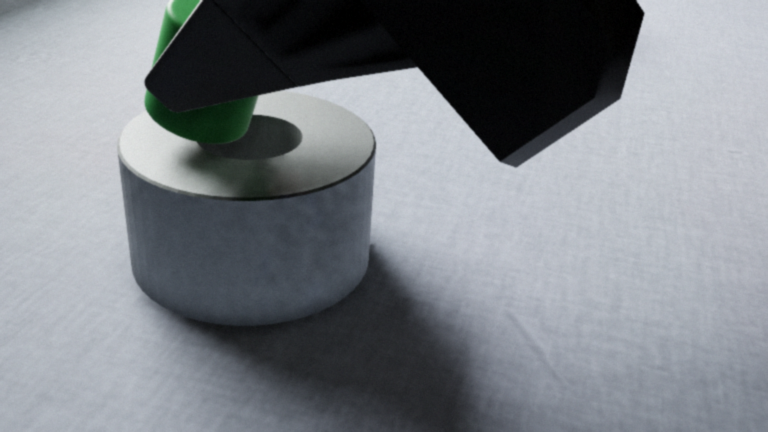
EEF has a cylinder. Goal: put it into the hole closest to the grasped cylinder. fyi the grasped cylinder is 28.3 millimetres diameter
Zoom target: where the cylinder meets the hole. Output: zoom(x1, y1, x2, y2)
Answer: zoom(0, 10, 360, 370)
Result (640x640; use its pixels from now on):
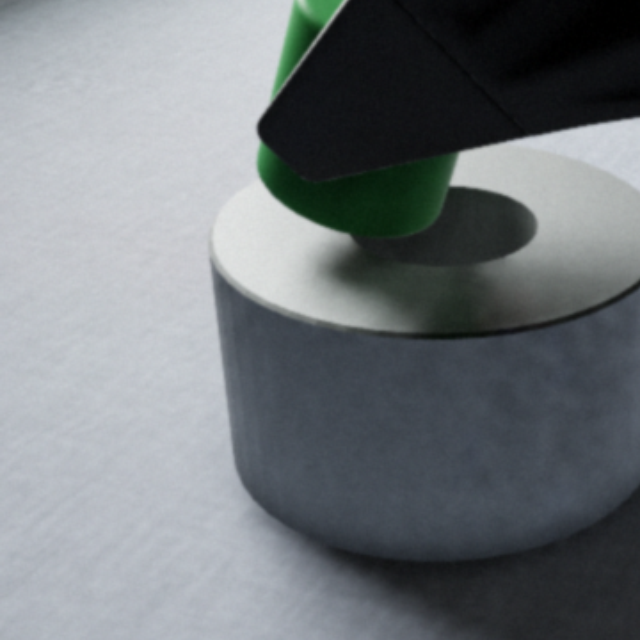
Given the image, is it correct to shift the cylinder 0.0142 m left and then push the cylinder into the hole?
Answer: Not yet. That move goes the wrong way. Swing the cylinder's top 16.4 degrees left and 7.3 degrees to the far side, pivoting on its lower end. Move the cylinder 0.0142 m right. Then guide it straight in.
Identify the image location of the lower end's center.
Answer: (349, 187)
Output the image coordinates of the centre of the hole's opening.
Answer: (444, 223)
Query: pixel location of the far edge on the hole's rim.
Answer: (439, 185)
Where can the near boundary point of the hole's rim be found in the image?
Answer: (448, 266)
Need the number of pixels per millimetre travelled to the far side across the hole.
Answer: 2.7
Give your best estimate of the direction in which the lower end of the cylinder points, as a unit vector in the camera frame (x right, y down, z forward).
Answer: [-0.36, 0.76, 0.53]
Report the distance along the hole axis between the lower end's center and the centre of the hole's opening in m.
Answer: 0.0065 m
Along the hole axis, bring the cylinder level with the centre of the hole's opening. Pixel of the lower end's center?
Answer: (351, 225)
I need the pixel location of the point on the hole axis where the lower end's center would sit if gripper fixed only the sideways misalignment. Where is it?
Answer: (443, 186)
